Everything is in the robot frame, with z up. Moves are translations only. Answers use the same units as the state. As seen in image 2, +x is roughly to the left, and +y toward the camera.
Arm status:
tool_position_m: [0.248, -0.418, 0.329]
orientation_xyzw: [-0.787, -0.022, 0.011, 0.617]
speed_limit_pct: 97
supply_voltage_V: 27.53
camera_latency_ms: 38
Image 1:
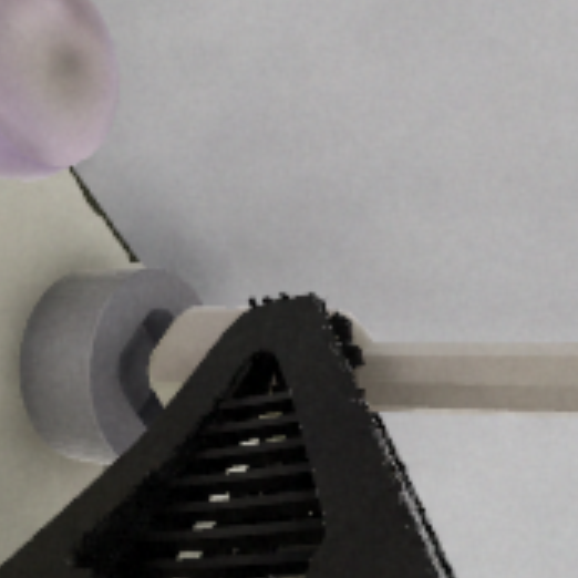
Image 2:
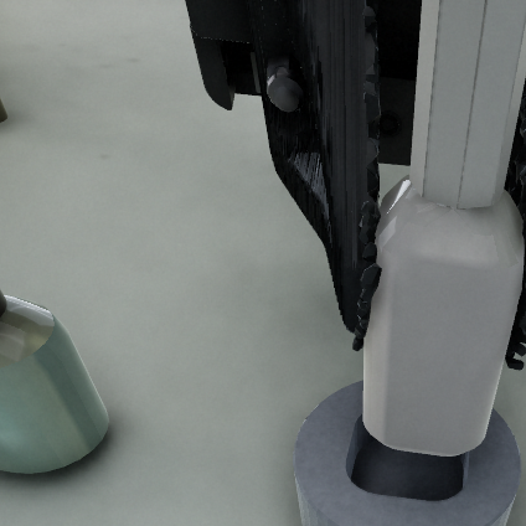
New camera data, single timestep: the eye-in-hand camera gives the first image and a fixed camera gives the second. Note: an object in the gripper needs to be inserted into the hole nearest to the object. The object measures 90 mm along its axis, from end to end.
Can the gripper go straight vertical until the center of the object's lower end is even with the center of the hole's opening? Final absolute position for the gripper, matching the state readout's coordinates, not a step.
[0.248, -0.418, 0.321]

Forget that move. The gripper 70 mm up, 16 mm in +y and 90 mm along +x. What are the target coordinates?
[0.338, -0.402, 0.399]
